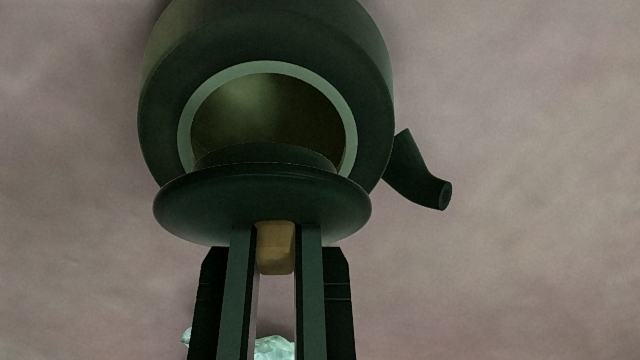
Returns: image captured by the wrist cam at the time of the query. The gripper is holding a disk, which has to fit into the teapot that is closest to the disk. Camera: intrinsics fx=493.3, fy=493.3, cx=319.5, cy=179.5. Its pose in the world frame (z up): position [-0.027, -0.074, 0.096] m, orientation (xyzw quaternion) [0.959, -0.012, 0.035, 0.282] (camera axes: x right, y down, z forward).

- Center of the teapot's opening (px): [268, 147]
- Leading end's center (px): [265, 177]
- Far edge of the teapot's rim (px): [266, 211]
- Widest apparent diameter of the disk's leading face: 146 px
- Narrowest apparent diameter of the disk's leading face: 64 px
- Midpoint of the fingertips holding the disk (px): [275, 264]
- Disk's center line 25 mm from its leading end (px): [264, 261]
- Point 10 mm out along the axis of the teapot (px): [268, 163]
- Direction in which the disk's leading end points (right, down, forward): [-0.04, -0.90, 0.43]
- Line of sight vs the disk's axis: 64 deg
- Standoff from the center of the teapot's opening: 19.0 mm
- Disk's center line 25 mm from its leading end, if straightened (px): [263, 231]
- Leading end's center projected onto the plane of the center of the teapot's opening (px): [266, 146]

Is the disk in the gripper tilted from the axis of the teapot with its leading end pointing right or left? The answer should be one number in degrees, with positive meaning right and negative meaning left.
-1

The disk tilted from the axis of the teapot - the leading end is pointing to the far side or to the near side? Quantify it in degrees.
Near side, 32 deg

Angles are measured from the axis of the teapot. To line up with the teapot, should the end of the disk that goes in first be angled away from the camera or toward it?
away

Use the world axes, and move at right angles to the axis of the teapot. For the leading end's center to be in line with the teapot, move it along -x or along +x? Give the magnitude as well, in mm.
+x, 0.8 mm

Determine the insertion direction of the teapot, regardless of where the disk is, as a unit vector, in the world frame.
[0.00, 0.00, -1.00]

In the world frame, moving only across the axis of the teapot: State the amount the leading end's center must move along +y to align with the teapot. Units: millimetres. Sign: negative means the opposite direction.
-0.6

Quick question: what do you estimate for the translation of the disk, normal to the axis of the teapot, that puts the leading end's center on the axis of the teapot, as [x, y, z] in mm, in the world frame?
[0.8, -0.6, 0.0]
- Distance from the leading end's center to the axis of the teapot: 1.0 mm
